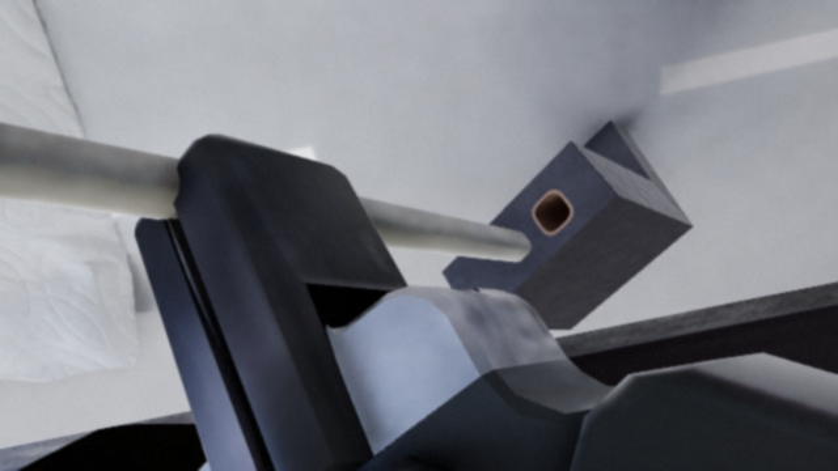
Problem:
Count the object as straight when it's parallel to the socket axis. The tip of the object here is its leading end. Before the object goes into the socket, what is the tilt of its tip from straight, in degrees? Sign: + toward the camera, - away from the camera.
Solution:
-6°
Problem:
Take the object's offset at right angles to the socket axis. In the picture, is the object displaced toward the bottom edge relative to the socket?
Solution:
Yes
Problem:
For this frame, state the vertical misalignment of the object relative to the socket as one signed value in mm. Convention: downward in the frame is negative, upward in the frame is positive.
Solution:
-9.0 mm
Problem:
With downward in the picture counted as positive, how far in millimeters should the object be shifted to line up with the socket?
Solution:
-9.0 mm
